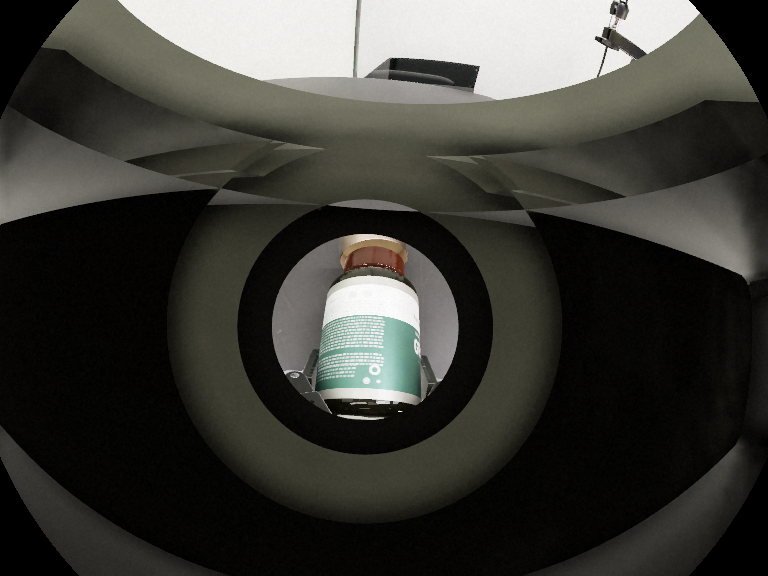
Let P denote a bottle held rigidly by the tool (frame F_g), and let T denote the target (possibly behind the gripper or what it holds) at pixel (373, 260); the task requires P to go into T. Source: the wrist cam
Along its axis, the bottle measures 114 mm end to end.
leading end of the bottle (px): (374, 266)
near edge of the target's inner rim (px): (372, 239)
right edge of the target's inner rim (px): (407, 257)
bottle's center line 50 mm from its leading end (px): (371, 325)
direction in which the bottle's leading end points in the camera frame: [0.03, -0.83, 0.56]
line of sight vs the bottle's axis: 52°
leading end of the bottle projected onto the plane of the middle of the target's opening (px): (374, 260)
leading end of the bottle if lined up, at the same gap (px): (374, 266)

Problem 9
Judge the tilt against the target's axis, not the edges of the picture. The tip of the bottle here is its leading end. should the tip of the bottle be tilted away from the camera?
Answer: no

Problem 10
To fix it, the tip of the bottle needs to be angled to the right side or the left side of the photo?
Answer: It needs to be angled to the left side.

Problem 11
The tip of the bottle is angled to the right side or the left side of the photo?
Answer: It is angled to the right side.
